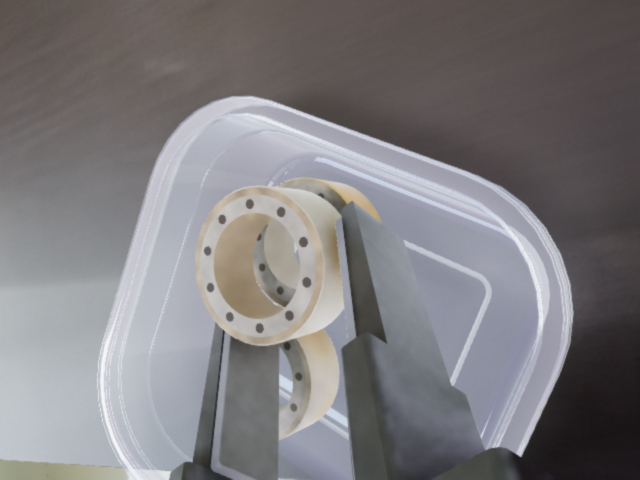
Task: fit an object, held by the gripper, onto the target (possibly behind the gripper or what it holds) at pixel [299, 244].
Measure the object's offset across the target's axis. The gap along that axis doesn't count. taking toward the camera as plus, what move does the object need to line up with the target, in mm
-5.4 mm
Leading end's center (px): [292, 262]
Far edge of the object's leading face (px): [234, 263]
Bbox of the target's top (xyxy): [246, 177, 359, 312]
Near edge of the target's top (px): [360, 242]
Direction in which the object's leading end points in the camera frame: [0.50, -0.02, 0.87]
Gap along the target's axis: 12.8 mm
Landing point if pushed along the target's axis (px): [315, 260]
